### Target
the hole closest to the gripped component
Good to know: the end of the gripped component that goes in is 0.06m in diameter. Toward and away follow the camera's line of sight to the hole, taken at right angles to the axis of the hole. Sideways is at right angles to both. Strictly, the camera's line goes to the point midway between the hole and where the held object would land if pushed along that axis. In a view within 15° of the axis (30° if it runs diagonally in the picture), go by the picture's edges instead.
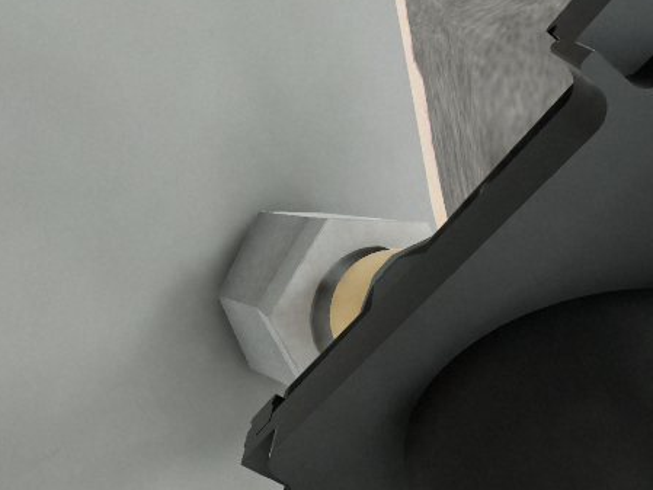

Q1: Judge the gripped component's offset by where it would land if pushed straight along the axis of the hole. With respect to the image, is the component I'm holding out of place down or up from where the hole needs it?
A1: up
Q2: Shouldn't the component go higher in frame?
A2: No
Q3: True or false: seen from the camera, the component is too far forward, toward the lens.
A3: False
